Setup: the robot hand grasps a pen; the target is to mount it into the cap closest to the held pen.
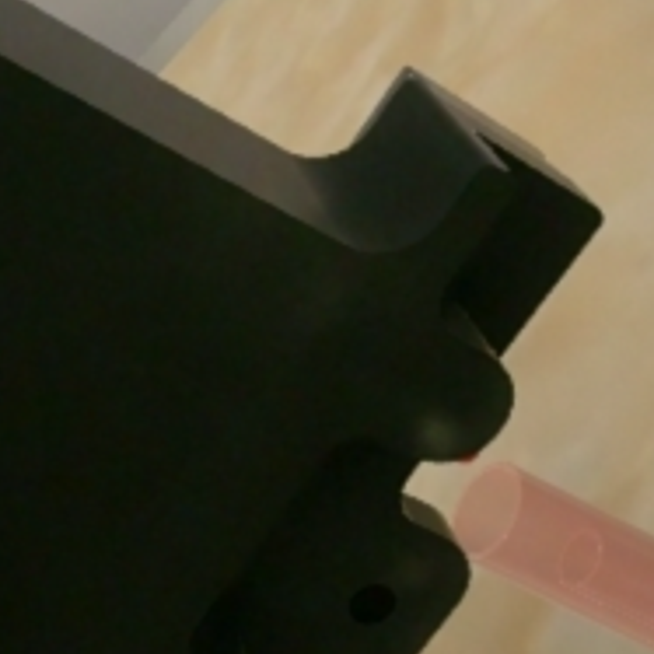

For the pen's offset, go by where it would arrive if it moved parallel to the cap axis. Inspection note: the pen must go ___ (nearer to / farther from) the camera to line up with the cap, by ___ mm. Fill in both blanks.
Farther from, 2 mm

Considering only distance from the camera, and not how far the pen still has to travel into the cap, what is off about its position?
It is too close to the camera

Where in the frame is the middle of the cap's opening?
(485, 510)

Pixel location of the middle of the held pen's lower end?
(476, 456)

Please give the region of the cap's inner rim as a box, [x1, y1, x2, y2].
[454, 468, 516, 553]

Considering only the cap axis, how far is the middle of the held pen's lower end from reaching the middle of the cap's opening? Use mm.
6 mm

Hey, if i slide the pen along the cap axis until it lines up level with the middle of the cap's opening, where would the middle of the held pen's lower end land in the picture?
(511, 474)

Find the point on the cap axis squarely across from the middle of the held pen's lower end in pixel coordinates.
(450, 493)

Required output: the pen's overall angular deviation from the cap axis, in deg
0 deg
